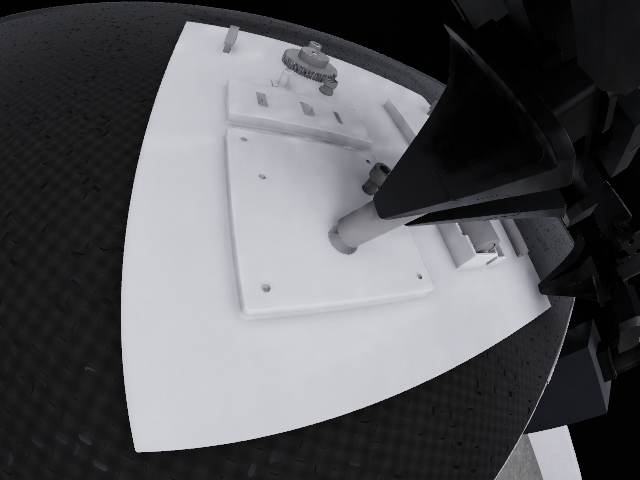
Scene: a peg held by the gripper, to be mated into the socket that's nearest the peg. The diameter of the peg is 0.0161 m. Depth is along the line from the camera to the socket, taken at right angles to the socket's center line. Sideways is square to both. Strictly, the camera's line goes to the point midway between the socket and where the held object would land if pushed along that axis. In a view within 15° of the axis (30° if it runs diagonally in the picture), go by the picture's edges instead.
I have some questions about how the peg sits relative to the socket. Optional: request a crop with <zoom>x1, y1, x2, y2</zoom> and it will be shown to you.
<zoom>280, 180, 380, 280</zoom>
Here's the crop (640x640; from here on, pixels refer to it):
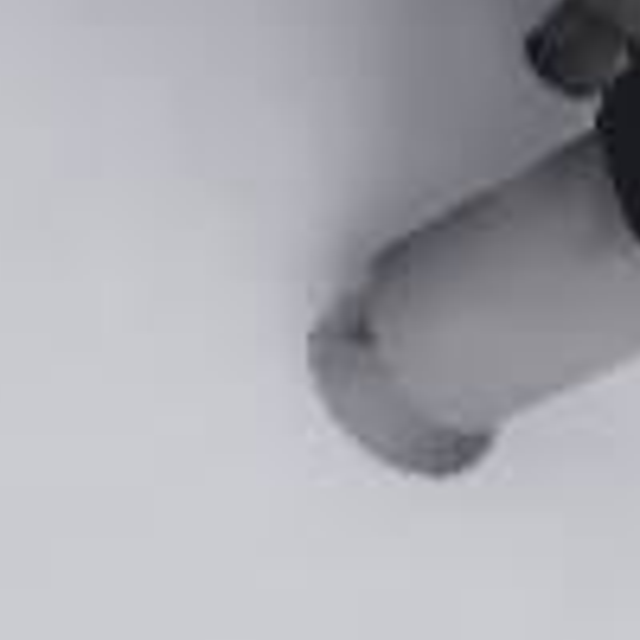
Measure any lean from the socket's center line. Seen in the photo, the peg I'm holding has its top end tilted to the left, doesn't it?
No
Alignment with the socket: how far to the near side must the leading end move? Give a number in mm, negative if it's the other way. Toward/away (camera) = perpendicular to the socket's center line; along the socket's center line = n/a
0.2
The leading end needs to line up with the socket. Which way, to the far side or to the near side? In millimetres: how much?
0.2 mm to the near side
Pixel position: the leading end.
(436, 337)
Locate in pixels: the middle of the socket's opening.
(406, 380)
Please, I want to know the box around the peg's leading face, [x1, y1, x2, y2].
[362, 242, 505, 434]
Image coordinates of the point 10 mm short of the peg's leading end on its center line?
(533, 286)
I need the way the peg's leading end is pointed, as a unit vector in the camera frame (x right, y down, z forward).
[-0.66, 0.36, 0.66]
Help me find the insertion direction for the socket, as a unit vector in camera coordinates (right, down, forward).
[-0.43, 0.52, 0.73]
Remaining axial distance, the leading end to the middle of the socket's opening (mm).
5.4 mm
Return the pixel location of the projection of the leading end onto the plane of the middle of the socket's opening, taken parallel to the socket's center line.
(402, 373)
